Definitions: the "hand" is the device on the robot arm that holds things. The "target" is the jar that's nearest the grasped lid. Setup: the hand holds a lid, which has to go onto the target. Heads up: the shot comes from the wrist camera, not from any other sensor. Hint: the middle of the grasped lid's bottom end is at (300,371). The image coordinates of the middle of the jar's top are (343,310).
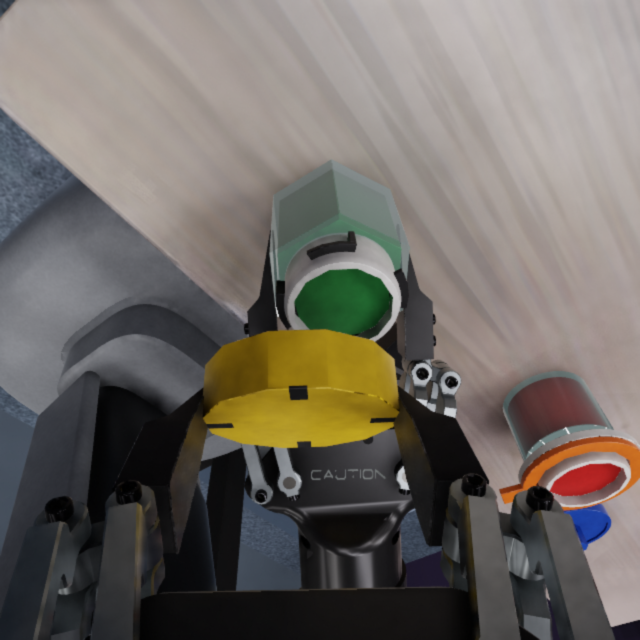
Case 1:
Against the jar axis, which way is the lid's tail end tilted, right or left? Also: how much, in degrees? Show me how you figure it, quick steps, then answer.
Leading end at (300,371)
10 mm back along its center line: (301,399)
If it were straight, that would be at (301,393)
The difference has a component of 0.8 px left
At about 3.08 px/mm, that's 0.8 / 3.08 = 0.3 mm
Its tail end leans asin(0.3 / 10) = 2° that way, so its leading end points right
Final answer: left, 2°
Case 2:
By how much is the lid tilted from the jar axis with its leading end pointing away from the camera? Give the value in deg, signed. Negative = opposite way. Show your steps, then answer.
If it were straight, the lid would be seen about 45° from end-on
It's seen about 67° from end-on
Its tail end leans 67 - 45 = 22° away from the camera, so its leading end points towards the camera
Final answer: -22
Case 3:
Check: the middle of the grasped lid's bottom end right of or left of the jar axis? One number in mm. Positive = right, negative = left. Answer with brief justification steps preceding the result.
Leading end at (300,371), jar at (343,310)
Gap along the axis ≈ 32.9 mm
Pushed straight on, it lands at (299,310)
Its miss has a component of 43.6 px left
Scale that way ≈ 2.58 px/mm
Offset = 43.6 / 2.58 = 16.9 mm
Final answer: -16.9
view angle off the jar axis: 39°
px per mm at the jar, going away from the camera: 2.0
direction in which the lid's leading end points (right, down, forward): [-0.04, -0.88, 0.48]
